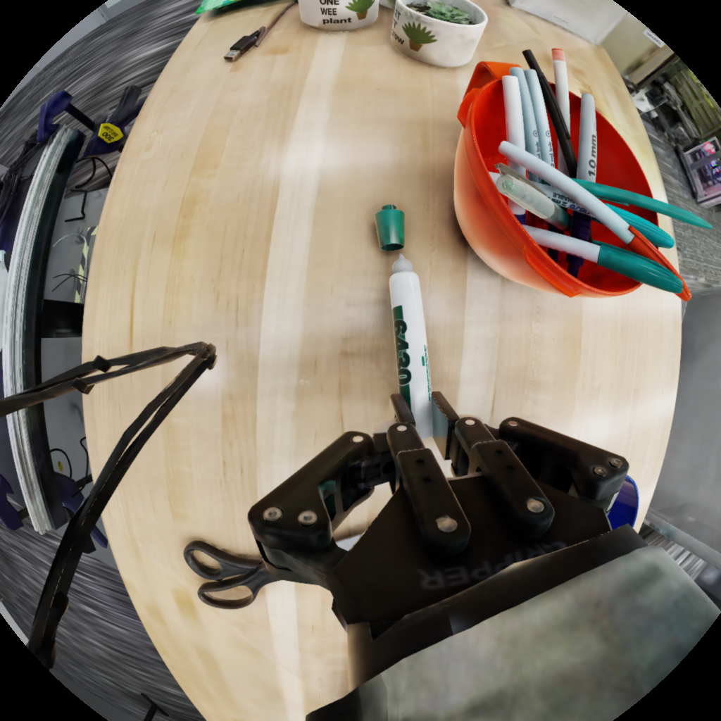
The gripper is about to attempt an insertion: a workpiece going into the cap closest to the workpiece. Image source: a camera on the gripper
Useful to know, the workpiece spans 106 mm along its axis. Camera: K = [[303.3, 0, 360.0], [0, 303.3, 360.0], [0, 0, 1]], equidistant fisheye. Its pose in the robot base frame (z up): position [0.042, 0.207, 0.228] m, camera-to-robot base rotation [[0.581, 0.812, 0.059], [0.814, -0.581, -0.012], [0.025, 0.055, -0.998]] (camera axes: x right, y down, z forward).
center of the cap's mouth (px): (392, 247)
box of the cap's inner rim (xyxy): [381, 243, 403, 250]
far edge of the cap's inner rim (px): (392, 250)
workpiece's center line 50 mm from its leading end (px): (410, 335)
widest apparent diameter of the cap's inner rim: 23 px
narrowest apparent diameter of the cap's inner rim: 7 px
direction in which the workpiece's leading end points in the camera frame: [-0.07, -0.99, 0.12]
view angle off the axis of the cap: 73°
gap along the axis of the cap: 5.9 mm
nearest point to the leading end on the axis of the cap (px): (393, 256)
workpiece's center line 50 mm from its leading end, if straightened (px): (406, 337)
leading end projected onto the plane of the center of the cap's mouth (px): (399, 244)
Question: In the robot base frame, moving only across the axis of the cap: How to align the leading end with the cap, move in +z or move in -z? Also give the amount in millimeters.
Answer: -z, 5.0 mm
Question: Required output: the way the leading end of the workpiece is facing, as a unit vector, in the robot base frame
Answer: [-0.84, 0.52, -0.17]
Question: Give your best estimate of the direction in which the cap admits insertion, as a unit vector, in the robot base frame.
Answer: [-0.85, 0.53, 0.00]
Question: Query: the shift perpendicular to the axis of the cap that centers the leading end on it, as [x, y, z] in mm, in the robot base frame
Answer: [-2.1, -3.3, -5.0]
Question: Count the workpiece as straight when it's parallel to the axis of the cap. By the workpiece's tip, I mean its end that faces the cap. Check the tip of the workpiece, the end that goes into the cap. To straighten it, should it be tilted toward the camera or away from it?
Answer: Toward the camera
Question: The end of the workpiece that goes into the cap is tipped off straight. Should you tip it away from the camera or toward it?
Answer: toward
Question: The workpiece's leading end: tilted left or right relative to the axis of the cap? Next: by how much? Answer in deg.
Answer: left, 2°
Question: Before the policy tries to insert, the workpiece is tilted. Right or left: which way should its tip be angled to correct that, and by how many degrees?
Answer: Right, 2 degrees
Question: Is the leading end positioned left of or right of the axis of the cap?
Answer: right
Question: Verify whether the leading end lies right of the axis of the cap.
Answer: yes
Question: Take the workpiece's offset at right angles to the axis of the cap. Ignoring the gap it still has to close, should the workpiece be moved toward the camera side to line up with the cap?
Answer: No
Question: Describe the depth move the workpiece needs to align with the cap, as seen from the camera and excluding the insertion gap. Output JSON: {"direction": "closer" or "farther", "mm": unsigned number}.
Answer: {"direction": "farther", "mm": 4.3}
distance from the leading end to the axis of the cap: 6.4 mm
